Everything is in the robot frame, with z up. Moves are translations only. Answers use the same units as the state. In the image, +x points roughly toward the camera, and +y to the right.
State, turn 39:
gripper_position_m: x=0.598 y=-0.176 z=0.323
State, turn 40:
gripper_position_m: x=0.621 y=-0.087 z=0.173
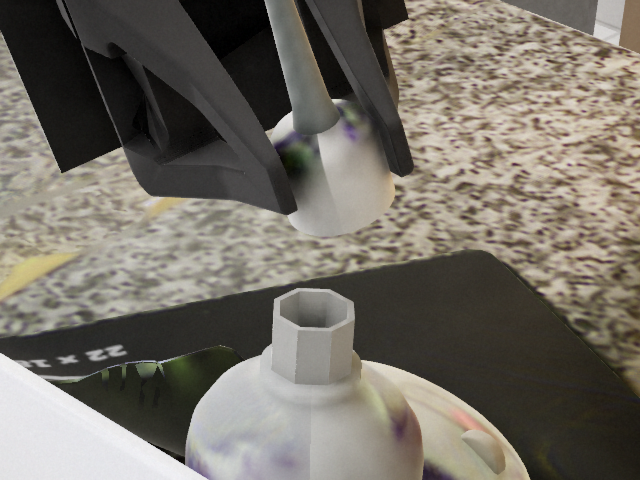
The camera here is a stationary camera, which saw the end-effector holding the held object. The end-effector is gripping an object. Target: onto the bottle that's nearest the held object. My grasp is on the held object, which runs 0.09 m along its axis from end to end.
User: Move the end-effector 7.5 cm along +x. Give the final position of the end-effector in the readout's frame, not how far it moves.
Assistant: x=0.696 y=-0.087 z=0.173
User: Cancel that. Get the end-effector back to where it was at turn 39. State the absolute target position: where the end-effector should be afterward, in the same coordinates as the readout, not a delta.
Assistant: x=0.598 y=-0.176 z=0.323
